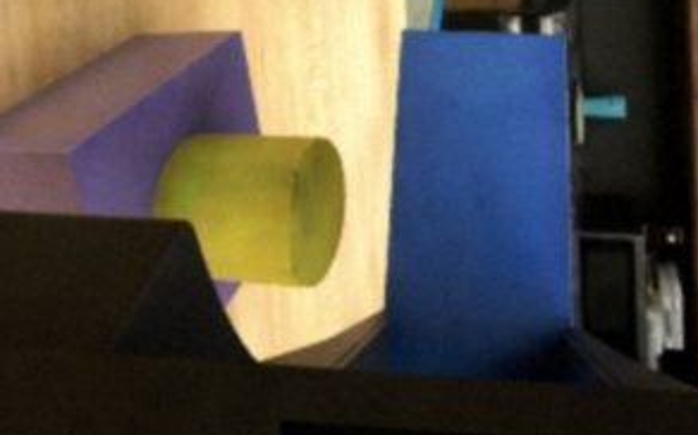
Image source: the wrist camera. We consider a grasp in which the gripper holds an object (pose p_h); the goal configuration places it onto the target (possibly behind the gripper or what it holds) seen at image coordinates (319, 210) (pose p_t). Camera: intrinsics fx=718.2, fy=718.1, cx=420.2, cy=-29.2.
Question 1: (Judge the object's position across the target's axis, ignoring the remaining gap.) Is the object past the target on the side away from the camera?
No

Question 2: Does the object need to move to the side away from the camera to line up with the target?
Yes

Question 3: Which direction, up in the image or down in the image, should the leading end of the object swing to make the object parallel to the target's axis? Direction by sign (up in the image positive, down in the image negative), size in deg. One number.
0

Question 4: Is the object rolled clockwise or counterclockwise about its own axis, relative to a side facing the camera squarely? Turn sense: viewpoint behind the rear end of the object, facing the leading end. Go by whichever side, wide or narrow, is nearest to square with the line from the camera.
Clockwise

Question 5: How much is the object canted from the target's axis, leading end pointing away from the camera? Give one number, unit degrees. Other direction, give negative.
-12

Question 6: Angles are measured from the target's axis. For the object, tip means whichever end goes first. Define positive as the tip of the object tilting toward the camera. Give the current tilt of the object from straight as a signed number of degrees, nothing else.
12
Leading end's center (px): (405, 213)
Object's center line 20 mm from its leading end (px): (484, 217)
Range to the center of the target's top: 20.4 cm
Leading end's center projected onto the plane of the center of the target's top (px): (312, 208)
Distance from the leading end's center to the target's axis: 4.5 mm
